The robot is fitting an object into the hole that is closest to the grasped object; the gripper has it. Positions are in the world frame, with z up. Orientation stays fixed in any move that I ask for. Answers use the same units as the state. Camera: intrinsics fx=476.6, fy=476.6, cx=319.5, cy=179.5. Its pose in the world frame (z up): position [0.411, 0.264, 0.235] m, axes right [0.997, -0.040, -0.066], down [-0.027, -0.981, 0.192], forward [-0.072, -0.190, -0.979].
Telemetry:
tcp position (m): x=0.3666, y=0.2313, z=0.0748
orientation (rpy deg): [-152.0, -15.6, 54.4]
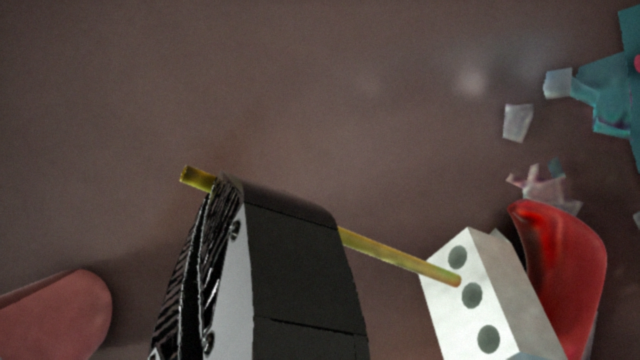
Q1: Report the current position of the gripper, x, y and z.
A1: x=0.3666, y=0.2313, z=0.0748
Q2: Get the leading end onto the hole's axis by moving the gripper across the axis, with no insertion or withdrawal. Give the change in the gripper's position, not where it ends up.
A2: x=0.0000, y=-0.0033, z=0.0033
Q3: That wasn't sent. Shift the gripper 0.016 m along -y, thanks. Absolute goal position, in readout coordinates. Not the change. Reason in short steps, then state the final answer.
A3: Now at x=0.3666, y=0.2313, z=0.0748
Move by x=0.0000, y=-0.0160, z=0.0000
x: 0.3666 + 0.0000 = 0.3666
y: 0.2313 - 0.0160 = 0.2153
z: 0.0748 + 0.0000 = 0.0748
So: x=0.3666, y=0.2153, z=0.0748
